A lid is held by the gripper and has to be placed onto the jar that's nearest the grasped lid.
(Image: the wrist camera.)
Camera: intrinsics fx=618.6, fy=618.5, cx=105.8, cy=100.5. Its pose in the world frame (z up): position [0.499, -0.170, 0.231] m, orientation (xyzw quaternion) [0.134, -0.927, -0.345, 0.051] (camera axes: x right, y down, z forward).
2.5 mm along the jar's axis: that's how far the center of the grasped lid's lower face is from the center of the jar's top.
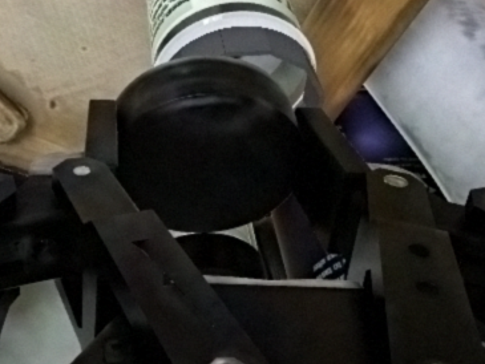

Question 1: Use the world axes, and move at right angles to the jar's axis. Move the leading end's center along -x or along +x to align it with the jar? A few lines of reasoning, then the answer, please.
Move right ≈ 12.1 mm, along [-0.85, -0.53, 0.00]
Move to the far side ≈ -0.2 mm, along [-0.53, 0.85, 0.00]
x: 12.1 × -0.85 + -0.2 × -0.53 = -10.2 mm
Final answer: -x
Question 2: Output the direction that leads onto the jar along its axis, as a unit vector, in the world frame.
[0.00, 0.00, -1.00]
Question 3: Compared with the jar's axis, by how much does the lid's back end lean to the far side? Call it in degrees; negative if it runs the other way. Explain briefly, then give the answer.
If it were straight, the lid would be seen about 44° from end-on
It's seen about 42° from end-on
Its back end leans 44 - 42 = 2° to the near side, so its leading end points to the far side
Final answer: -2
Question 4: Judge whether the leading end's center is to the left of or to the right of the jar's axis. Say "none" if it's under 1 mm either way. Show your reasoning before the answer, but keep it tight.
Leading end at (199, 130), jar at (241, 115)
Gap along the axis ≈ 2.5 mm
Pushed straight on, it lands at (198, 124)
Its miss has a component of 43.9 px left
Scale that way ≈ 3.63 px/mm
Offset = 43.9 / 3.63 = 12.1 mm
Final answer: left
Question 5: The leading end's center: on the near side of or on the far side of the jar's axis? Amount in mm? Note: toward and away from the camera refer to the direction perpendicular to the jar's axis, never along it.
far side, 0.2 mm
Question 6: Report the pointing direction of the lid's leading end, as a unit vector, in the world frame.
[-0.02, 0.04, -1.00]
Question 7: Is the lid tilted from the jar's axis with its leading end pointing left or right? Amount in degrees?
0 degrees
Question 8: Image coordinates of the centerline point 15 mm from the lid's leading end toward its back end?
(205, 168)
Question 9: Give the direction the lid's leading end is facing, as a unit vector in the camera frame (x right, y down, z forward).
[0.01, -0.62, 0.78]
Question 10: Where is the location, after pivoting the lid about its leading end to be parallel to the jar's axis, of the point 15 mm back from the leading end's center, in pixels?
(206, 170)
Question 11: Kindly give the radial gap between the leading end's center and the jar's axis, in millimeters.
12.1 mm
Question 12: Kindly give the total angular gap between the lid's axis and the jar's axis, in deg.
2 degrees
